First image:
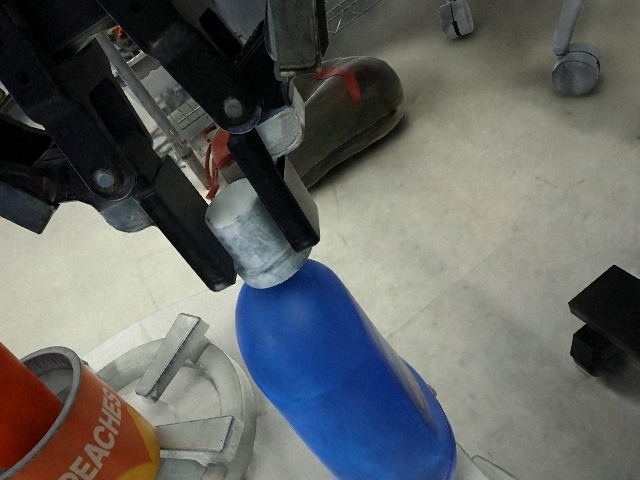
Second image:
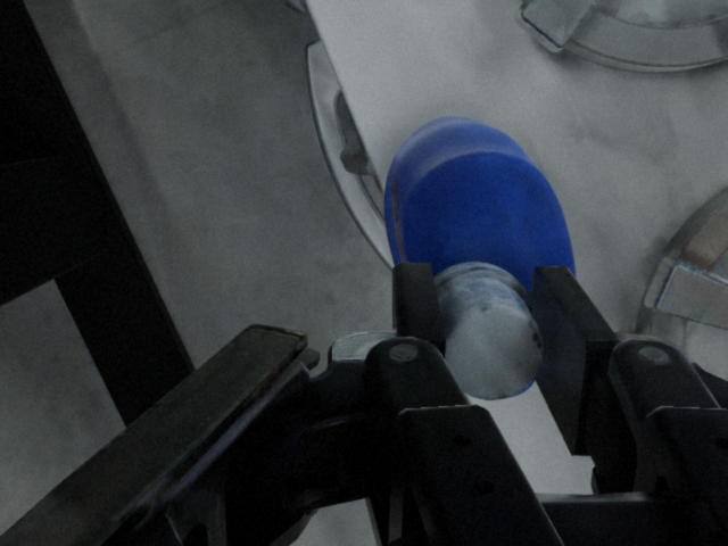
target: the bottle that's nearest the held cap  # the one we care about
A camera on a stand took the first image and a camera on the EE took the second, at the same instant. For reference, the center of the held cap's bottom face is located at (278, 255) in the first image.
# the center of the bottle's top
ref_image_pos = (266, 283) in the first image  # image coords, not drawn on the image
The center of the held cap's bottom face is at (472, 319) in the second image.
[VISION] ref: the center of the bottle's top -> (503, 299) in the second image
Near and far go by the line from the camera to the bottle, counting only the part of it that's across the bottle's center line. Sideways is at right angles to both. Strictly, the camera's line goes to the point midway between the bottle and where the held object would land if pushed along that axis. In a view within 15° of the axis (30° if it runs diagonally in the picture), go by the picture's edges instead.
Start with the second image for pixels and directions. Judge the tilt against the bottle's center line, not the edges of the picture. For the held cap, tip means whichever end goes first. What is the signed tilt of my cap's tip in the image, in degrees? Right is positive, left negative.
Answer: -4°
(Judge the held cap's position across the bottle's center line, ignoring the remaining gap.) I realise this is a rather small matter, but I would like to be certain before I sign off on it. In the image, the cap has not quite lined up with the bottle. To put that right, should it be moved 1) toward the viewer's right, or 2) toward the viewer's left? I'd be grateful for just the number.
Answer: 1
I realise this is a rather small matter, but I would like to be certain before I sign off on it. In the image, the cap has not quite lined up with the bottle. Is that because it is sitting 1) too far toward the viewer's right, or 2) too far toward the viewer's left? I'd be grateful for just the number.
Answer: 2
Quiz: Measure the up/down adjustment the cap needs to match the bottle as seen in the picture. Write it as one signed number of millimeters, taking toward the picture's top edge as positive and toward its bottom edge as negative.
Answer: +3.1 mm
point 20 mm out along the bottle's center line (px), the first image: (232, 240)
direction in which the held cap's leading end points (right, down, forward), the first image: [0.49, 0.63, 0.60]
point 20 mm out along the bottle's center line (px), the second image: (517, 321)
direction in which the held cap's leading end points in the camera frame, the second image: [-0.04, -0.21, 0.98]
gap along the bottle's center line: 5.8 mm
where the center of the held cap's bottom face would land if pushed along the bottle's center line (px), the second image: (469, 312)
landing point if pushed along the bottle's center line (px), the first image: (286, 266)
